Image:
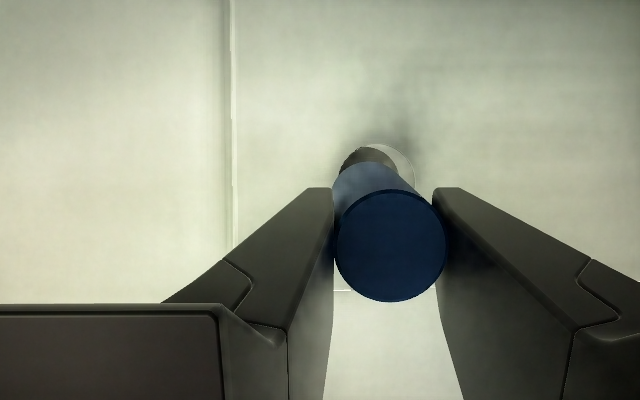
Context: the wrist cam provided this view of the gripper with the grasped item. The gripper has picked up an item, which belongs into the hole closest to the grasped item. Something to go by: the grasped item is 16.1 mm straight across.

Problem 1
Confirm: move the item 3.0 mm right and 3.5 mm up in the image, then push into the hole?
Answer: No. Swing the item's back end 7.1° right and 5.8° up in the image, pivoting on its leading end. Then make that move, and guide it straight in.
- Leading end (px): [368, 200]
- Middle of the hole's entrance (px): [376, 182]
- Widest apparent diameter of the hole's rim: 78 px
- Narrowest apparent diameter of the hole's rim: 75 px
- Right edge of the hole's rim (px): [414, 182]
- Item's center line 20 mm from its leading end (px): [375, 214]
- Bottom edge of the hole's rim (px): [376, 221]
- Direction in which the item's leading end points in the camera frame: [0.00, -0.13, 0.99]

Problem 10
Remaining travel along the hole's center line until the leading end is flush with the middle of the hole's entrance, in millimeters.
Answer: Can't tell exactly from nearly end-on: about 0 to 9 mm. A look from the side would help.
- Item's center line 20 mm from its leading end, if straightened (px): [389, 203]
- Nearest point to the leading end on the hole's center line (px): [382, 183]
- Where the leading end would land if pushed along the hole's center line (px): [362, 199]
